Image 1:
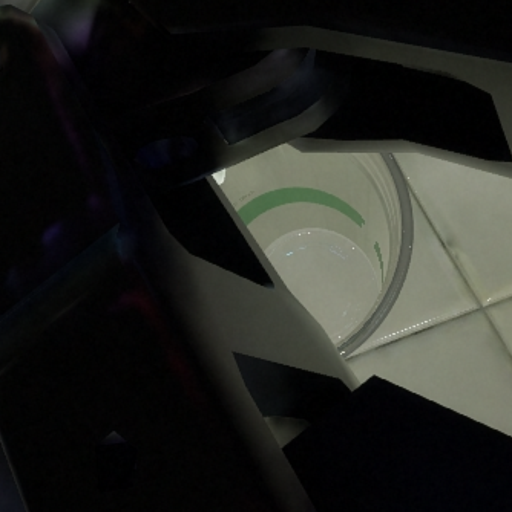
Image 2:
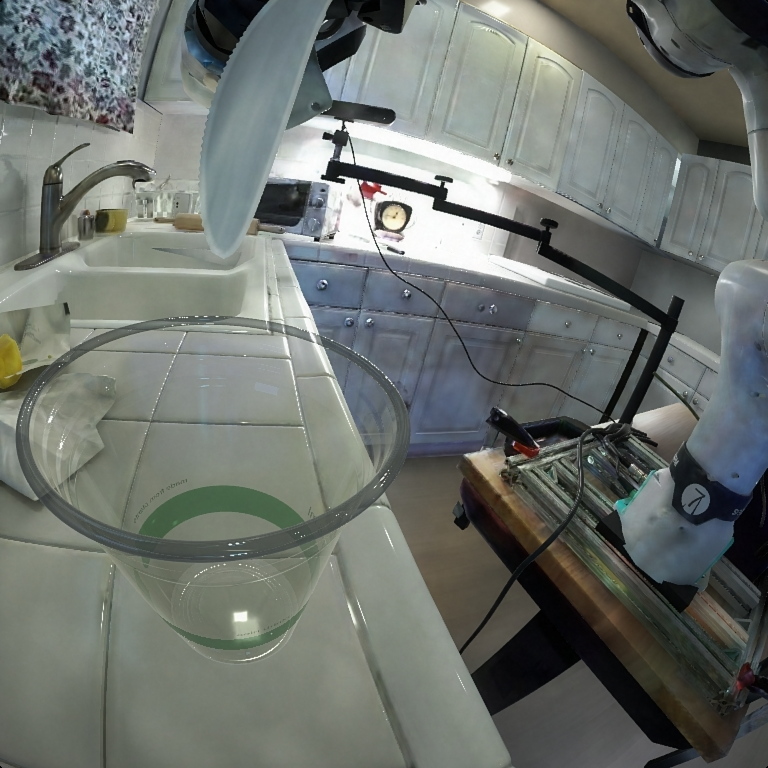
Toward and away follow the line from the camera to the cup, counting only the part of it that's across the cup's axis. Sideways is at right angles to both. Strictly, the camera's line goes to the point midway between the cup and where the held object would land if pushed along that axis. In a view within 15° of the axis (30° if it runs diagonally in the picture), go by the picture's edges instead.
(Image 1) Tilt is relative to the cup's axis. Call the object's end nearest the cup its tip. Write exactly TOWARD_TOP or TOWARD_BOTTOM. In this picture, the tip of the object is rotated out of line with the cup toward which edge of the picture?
TOWARD_TOP
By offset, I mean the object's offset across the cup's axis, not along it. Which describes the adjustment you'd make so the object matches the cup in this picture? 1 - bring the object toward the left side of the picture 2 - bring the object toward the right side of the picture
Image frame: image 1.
2
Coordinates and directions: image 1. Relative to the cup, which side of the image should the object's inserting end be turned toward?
Left
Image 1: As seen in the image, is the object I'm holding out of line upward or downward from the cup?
upward
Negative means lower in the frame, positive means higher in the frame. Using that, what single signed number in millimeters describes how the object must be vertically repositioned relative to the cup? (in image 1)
-2 mm
